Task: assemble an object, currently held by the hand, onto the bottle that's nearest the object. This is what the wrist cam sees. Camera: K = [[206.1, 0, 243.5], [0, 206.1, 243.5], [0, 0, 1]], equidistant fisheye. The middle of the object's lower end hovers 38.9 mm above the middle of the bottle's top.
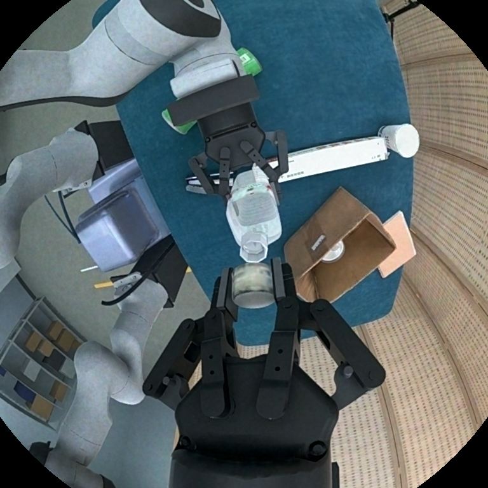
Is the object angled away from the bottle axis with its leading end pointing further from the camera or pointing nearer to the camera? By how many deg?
nearer, 17 degrees
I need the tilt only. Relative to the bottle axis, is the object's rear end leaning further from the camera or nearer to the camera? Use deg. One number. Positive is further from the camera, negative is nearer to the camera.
17
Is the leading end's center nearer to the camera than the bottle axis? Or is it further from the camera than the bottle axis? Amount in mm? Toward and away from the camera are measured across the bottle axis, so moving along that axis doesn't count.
nearer, 6.3 mm
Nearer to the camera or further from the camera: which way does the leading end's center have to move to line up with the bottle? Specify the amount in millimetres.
further, 6.3 mm
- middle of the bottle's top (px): x=253, y=251
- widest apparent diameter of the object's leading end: 43 px
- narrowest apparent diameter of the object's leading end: 23 px
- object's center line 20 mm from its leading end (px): x=254, y=298
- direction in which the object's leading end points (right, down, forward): [-0.02, -0.76, 0.65]
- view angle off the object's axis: 58 degrees
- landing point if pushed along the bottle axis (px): x=253, y=246
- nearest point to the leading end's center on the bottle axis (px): x=253, y=280
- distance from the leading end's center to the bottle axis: 6.3 mm
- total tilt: 17 degrees
